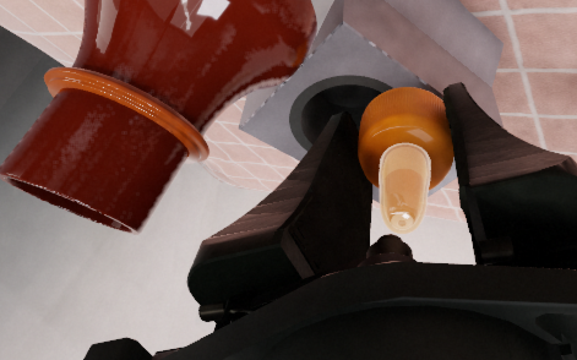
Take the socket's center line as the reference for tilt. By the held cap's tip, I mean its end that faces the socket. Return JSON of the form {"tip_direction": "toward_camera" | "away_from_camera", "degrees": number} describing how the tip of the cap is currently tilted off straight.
{"tip_direction": "away_from_camera", "degrees": 14}

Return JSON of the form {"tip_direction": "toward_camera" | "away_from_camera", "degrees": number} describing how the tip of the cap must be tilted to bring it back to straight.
{"tip_direction": "toward_camera", "degrees": 14}

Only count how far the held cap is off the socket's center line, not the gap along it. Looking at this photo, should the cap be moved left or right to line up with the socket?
It should be moved left.

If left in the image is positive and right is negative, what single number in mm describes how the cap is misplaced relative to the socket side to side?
-19.7 mm

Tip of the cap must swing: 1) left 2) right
1

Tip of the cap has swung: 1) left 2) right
2

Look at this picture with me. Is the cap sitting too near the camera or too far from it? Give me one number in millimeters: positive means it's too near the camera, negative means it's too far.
+5.8 mm

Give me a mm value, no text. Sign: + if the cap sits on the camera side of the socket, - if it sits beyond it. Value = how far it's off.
5.8
